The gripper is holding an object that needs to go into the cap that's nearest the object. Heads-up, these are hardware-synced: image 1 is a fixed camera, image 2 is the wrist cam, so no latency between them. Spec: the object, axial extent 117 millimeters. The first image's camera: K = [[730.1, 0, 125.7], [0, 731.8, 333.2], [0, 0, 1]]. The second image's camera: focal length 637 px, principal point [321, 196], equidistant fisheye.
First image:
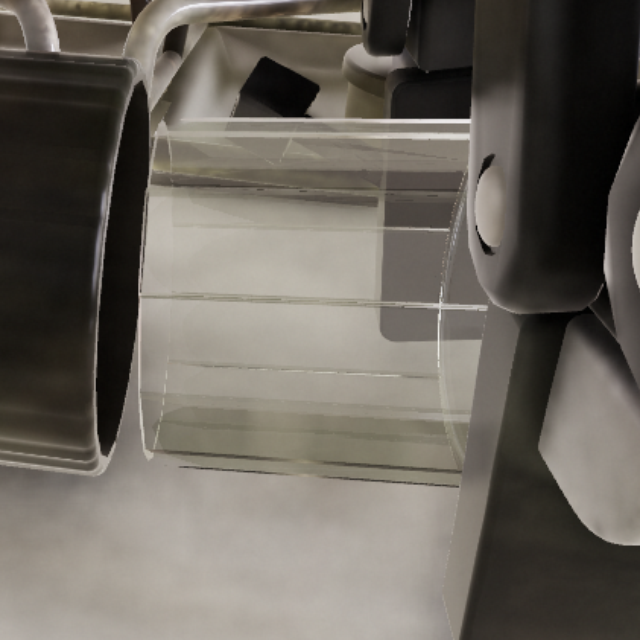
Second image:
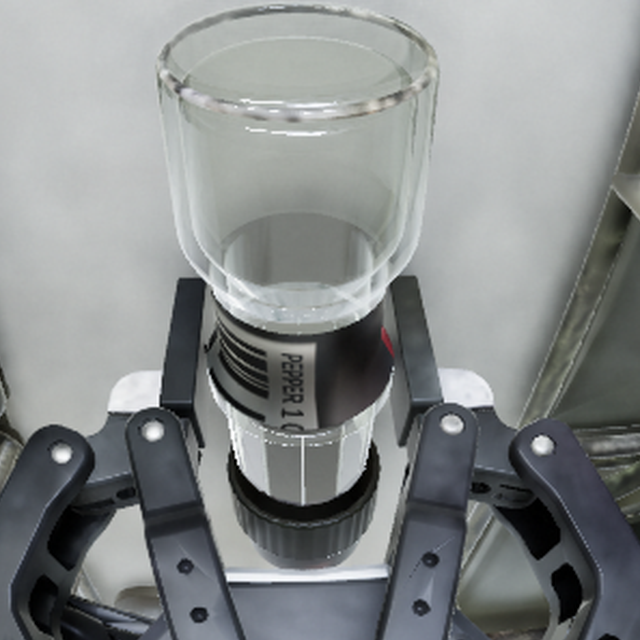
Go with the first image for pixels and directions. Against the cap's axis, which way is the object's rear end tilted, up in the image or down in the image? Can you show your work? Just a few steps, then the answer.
Leading end at [157, 293]
30 mm back along its center line: [445, 304]
If it were straight, that would be at [441, 321]
The difference has a component of 17.0 px up in the image
At about 9.61 px/mm, that's 17.0 / 9.61 = 1.8 mm
Its rear end leans asin(1.8 / 30) = 3° that way, so its leading end points down in the image
=> Up
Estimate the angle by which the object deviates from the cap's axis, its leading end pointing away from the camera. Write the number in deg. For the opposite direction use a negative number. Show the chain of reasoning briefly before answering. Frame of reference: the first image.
If it were straight, the object would be seen about 87° from end-on
It's seen about 85° from end-on
Its rear end leans 87 - 85 = 2° towards the camera, so its leading end points away from the camera
=> +2
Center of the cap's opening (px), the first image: [126, 272]
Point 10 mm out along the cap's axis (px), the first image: [219, 281]
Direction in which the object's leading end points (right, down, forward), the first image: [-0.99, -0.05, 0.13]
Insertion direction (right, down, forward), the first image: [-0.99, -0.10, 0.09]
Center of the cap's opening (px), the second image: [303, 462]
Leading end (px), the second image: [301, 448]
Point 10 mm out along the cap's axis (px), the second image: [303, 441]
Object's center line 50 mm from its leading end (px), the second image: [300, 329]
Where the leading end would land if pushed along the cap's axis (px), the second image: [302, 455]
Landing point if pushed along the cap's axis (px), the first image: [126, 289]
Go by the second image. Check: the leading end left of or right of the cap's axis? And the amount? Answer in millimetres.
Left, 0.4 mm
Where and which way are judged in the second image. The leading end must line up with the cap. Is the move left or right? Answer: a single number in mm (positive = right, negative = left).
+0.4
